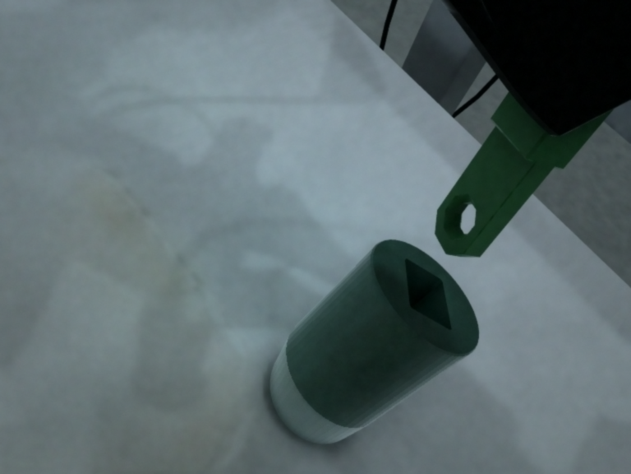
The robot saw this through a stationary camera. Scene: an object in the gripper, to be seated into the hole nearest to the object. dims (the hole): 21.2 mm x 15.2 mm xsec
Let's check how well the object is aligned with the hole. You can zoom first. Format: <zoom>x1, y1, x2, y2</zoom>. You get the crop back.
<zoom>271, 30, 631, 390</zoom>
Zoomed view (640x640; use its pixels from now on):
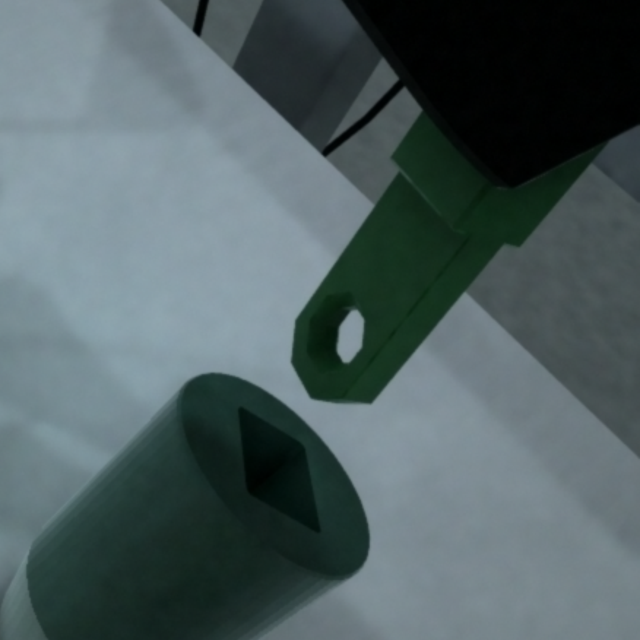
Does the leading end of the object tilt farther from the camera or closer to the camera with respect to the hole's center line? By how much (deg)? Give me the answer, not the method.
farther, 7°
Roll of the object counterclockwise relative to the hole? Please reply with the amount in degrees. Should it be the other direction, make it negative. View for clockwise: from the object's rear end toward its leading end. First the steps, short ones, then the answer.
Across its leading end, its midline runs from x=301, y=359 to x=328, y=408
Matched to the hole, that would run from x=309, y=362 to x=319, y=405
So it's rolled about 17° counterclockwise
Final answer: +17
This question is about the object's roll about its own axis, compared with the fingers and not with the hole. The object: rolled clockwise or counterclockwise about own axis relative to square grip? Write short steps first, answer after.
Across its leading end, its midline runs from x=301, y=359 to x=328, y=408
Square in the fingers, that would run from x=308, y=361 to x=320, y=406
So it's rolled about 15° counterclockwise
Final answer: counterclockwise
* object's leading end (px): x=314, y=383
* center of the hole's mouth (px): x=277, y=466
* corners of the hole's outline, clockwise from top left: x=237, y=404, x=304, y=444, x=321, y=535, x=246, y=492
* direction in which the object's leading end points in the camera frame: [-0.38, 0.72, 0.59]
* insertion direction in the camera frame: [-0.55, 0.64, 0.54]
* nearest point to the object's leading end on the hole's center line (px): x=341, y=412
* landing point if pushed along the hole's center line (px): x=252, y=438
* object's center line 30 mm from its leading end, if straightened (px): x=466, y=247
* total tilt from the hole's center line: 12°
